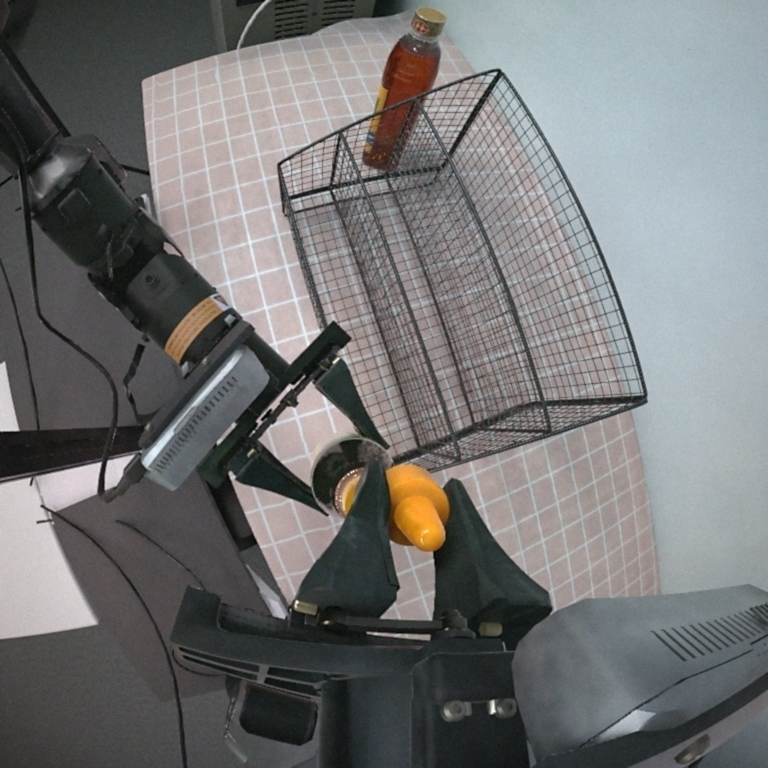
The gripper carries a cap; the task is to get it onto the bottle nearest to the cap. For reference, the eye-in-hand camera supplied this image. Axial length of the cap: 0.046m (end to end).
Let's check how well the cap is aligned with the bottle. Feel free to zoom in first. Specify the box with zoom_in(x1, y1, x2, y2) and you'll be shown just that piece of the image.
zoom_in(290, 410, 490, 610)
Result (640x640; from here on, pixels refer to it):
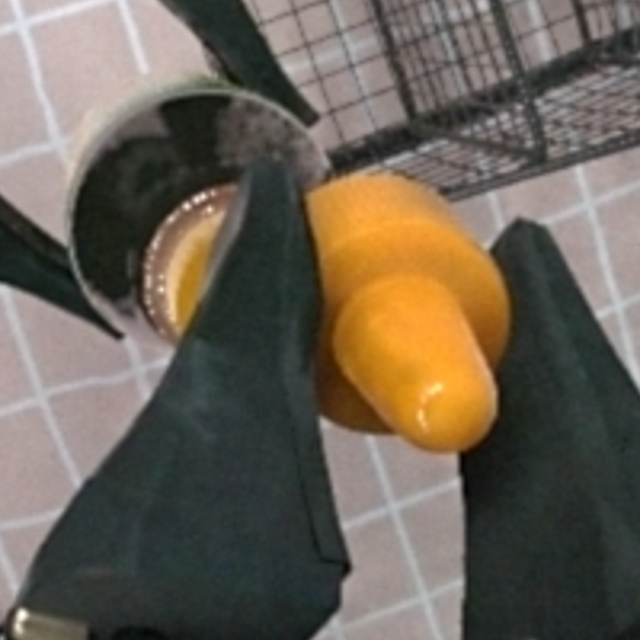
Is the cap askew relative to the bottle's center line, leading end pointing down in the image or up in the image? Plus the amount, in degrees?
up, 7°
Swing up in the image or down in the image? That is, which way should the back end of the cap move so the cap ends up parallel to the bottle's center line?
up
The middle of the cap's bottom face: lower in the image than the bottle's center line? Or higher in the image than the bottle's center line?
higher
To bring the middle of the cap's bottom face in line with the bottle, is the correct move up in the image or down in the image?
down
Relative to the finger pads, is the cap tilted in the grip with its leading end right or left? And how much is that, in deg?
0°
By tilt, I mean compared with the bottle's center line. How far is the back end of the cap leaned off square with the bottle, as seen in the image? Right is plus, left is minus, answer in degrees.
-3°
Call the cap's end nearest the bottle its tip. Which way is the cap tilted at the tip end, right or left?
Right
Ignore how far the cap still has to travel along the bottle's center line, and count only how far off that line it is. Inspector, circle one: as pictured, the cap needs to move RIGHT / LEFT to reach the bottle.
Left
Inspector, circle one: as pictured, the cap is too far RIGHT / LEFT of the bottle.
Right
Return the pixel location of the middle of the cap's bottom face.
[366, 282]
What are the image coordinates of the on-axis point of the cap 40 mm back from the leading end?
[438, 399]
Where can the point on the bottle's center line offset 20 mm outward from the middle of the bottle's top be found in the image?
[285, 341]
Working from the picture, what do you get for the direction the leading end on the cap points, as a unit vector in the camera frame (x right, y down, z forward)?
[-0.14, -0.04, 0.99]
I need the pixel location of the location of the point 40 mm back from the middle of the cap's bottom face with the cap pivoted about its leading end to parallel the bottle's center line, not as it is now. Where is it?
[455, 357]
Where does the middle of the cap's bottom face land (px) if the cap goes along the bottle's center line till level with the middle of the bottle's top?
[346, 265]
